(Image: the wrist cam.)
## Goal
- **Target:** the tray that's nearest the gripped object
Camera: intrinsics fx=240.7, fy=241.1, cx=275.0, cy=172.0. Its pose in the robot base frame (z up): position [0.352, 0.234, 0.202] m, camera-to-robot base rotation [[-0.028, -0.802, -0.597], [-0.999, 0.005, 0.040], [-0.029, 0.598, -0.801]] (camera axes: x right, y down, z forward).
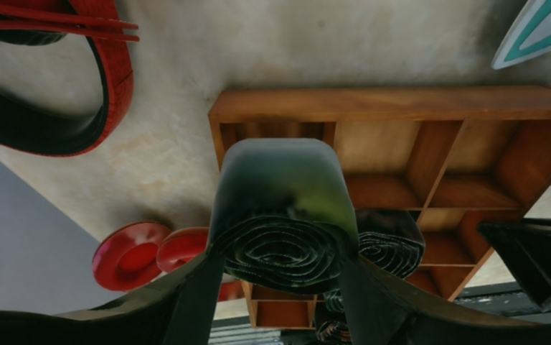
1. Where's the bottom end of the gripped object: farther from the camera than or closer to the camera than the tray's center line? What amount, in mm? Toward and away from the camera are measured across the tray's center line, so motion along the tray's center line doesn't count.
closer, 0.9 mm
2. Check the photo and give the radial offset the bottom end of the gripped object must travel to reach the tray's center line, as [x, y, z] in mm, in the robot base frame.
[-0.8, 1.6, 0.0]
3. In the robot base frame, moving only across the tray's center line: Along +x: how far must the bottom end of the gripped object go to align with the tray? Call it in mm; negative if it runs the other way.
-0.8
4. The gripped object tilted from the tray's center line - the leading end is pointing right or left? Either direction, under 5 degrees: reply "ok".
ok
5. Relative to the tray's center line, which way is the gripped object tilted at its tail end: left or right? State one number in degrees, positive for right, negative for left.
0
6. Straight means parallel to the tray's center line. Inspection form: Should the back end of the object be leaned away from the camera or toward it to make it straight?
The back end should be leaned 5° toward the camera.
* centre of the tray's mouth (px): (278, 170)
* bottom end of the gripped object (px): (280, 182)
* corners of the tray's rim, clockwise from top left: (218, 123), (336, 121), (325, 207), (234, 207)
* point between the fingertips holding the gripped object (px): (280, 242)
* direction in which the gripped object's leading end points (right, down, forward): [0.03, -0.67, 0.74]
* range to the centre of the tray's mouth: 18.9 cm
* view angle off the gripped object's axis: 44 degrees
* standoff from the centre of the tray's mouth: 16.4 mm
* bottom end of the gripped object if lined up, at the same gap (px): (278, 183)
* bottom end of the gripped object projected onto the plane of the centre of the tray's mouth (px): (280, 169)
